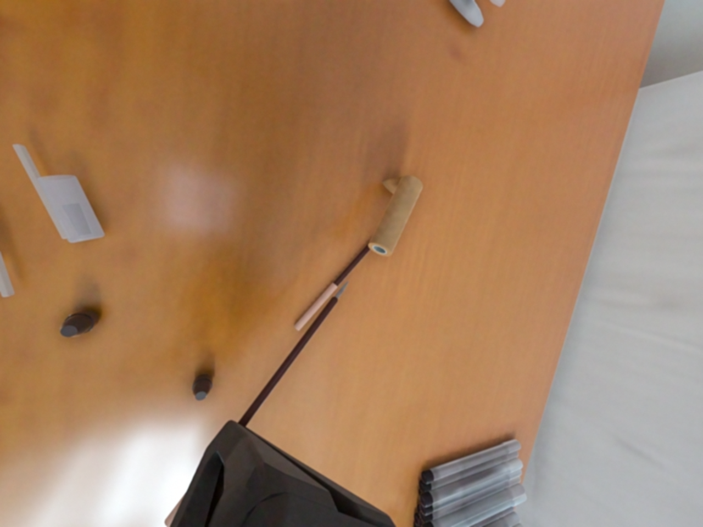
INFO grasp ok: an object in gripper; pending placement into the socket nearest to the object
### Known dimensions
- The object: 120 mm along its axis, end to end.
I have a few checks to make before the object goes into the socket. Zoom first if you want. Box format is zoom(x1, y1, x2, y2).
zoom(300, 230, 410, 340)
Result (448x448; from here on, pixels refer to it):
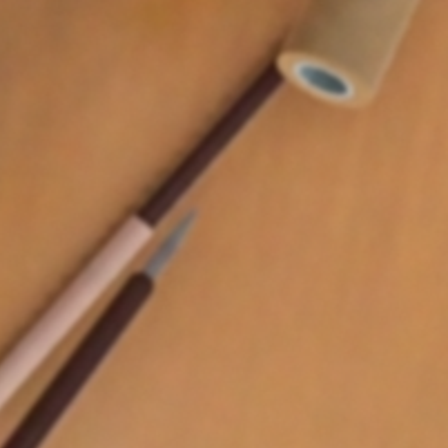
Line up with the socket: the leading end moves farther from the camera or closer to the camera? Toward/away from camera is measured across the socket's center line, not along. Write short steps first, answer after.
Leading end at (197, 207), socket at (323, 80)
Gap along the axis ≈ 20.6 mm
Pushed straight in, it lands at (265, 73)
Its miss has a component of 19.0 px farther from the camera
Scale that way ≈ 2.72 px/mm
Offset = 19.0 / 2.72 = 7.0 mm
So: Closer
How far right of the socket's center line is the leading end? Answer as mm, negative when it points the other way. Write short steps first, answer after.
Leading end at (197, 207), socket at (323, 80)
Gap along the axis ≈ 20.6 mm
Pushed straight in, it lands at (265, 73)
Its miss has a component of 55.6 px left
Scale that way ≈ 7.62 px/mm
Offset = 55.6 / 7.62 = 7.3 mm
So: -7.3
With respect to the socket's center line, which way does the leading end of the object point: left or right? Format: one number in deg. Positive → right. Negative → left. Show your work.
Leading end at (197, 207)
30 mm back along its center line: (53, 402)
If it were straight, that would be at (88, 424)
The difference has a component of 41.5 px left
At about 8.24 px/mm, that's 41.5 / 8.24 = 5.0 mm
Its back end leans asin(5.0 / 30) = 10° that way, so its leading end points right
So: 10
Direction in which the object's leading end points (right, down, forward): [0.58, -0.76, 0.28]
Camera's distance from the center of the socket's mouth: 13.0 cm
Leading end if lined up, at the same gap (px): (254, 222)
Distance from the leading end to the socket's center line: 10.1 mm
